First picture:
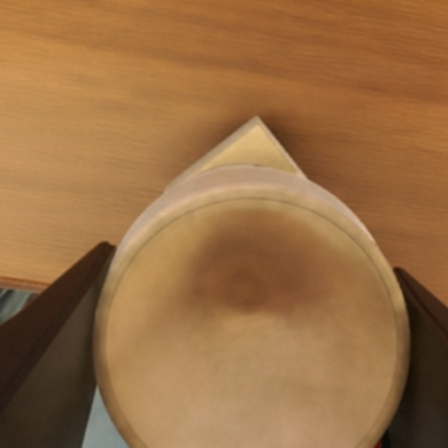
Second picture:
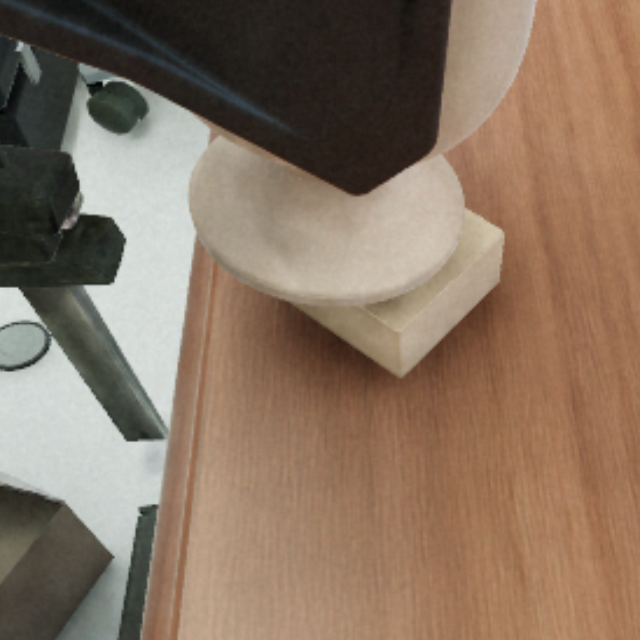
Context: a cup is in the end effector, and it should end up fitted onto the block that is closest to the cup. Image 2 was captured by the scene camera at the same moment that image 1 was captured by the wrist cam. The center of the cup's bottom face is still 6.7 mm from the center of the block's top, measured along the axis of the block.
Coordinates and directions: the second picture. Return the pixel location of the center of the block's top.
[389, 235]

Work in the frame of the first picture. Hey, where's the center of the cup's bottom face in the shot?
[241, 255]

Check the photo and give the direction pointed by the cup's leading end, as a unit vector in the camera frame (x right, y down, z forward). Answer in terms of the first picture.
[0.00, 0.00, 1.00]

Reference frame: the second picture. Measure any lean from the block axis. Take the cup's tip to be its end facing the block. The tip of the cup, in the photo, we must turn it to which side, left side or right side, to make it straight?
right

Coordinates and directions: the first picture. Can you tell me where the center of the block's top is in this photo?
[247, 210]

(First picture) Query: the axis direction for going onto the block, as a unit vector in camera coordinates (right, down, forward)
[0.02, -0.09, 1.00]

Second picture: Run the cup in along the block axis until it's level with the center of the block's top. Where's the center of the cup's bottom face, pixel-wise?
[337, 235]

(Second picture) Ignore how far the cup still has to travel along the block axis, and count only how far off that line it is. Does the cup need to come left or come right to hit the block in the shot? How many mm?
Right, 8.5 mm

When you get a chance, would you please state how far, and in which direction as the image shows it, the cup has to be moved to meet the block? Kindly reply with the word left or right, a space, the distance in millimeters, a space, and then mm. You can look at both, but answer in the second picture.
right 8.5 mm

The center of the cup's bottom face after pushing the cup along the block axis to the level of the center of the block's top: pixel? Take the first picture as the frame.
[241, 246]

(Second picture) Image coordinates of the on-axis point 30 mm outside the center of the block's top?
[382, 95]

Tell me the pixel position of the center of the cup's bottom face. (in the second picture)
[333, 208]

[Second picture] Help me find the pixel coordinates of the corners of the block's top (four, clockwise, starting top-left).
[260, 239], [381, 152], [508, 231], [398, 333]

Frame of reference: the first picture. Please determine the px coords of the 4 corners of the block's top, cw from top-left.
[158, 200], [258, 122], [336, 220], [235, 296]

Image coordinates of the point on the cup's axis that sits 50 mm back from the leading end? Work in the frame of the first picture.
[249, 331]

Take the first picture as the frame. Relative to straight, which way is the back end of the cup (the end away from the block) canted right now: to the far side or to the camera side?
Camera side

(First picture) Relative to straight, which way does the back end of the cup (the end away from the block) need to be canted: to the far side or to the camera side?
Far side
